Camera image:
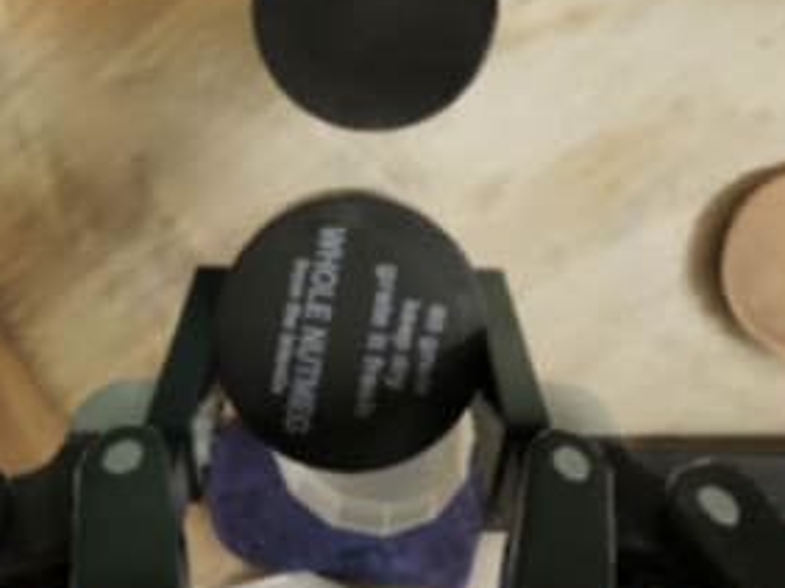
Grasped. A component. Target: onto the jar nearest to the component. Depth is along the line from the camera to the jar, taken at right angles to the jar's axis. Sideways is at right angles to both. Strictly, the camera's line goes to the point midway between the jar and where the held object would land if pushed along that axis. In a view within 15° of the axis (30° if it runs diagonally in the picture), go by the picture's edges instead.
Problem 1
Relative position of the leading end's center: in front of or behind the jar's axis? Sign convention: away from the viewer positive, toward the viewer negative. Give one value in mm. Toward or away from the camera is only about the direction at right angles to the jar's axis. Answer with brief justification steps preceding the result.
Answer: Leading end at (350, 313), jar at (369, 437)
Gap along the axis ≈ 8.6 mm
Pushed straight on, it lands at (357, 300)
Its miss has a component of 121.8 px toward the viewer
Scale that way ≈ 4.48 px/mm
Offset = 121.8 / 4.48 = 27.2 mm
Final answer: -27.2
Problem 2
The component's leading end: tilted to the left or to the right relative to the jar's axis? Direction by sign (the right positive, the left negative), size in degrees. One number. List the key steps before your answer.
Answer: Leading end at (350, 313)
10 mm back along its center line: (351, 330)
If it were straight, that would be at (340, 331)
The difference has a component of 9.9 px to the right
At about 5.44 px/mm, that's 9.9 / 5.44 = 1.8 mm
Its tail end leans asin(1.8 / 10) = 10° that way, so its leading end points to the left
Final answer: -10
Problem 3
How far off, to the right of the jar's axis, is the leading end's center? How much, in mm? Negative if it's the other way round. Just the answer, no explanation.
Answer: -12.8
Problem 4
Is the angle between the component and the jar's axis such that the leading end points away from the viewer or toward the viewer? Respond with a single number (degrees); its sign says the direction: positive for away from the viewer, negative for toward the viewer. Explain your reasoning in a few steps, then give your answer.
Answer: Leading end at (350, 313)
10 mm back along its center line: (351, 330)
If it were straight, that would be at (340, 331)
The difference has a component of 5.3 px toward the viewer
At about 5.25 px/mm, that's 5.3 / 5.25 = 1.0 mm
Its tail end leans asin(1.0 / 10) = 6° that way, so its leading end points away from the viewer
Final answer: 6
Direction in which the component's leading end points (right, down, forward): [-0.07, -0.02, 1.00]
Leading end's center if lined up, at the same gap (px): (363, 460)
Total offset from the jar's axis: 30.0 mm
